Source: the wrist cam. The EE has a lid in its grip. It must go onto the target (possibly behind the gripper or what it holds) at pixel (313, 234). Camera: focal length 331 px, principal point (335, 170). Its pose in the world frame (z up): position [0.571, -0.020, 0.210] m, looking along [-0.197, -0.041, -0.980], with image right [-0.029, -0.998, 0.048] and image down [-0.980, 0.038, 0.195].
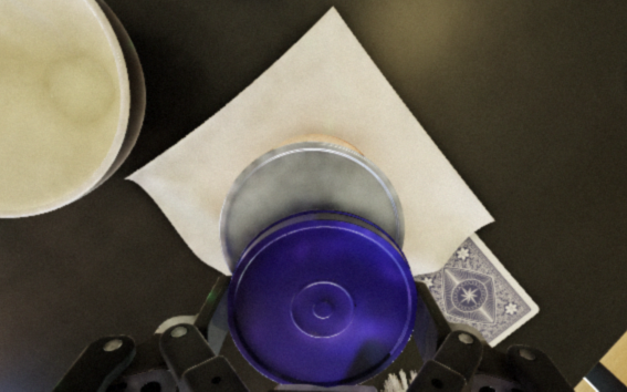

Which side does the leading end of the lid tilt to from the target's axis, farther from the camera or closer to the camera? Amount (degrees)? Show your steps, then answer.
If it were straight, the lid would be seen about 32° from end-on
It's seen about 32° from end-on
Its rear end leans 32 - 32 = 0°
Answer: 0 deg
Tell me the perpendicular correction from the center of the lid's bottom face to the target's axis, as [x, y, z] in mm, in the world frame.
[30.9, 3.5, 0.0]
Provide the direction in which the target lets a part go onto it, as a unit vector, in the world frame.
[0.00, 0.00, -1.00]
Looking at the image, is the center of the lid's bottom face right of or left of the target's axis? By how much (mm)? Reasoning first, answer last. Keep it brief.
Leading end at (323, 295), target at (313, 234)
Gap along the axis ≈ 1.0 mm
Pushed straight on, it lands at (322, 294)
Its miss has a component of 10.2 px right
Scale that way ≈ 2.11 px/mm
Offset = 10.2 / 2.11 = 4.8 mm
Answer: Right, 4.8 mm
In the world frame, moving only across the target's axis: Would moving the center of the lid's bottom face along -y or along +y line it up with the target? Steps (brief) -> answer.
Move right ≈ -4.8 mm, along [-0.04, -1.00, 0.00]
Move farther from the camera ≈ -30.7 mm, along [-1.00, 0.04, 0.00]
y: -4.8 × -1.0 + -30.7 × 0.04 = 3.6 mm
Answer: +y
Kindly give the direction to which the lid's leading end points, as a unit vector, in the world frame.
[0.01, 0.00, -1.00]
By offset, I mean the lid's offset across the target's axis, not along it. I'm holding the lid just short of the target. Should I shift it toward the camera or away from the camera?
I should shift it toward the camera.
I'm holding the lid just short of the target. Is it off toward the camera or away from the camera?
It's off away from the camera.
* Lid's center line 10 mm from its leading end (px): (323, 308)
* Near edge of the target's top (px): (313, 140)
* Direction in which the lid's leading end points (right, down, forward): [-0.04, -0.20, 0.98]
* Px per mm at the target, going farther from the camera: 2.0
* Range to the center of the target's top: 15.7 cm
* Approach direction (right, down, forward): [-0.05, -0.20, 0.98]
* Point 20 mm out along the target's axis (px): (312, 253)
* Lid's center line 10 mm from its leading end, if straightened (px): (323, 308)
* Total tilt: 0 deg
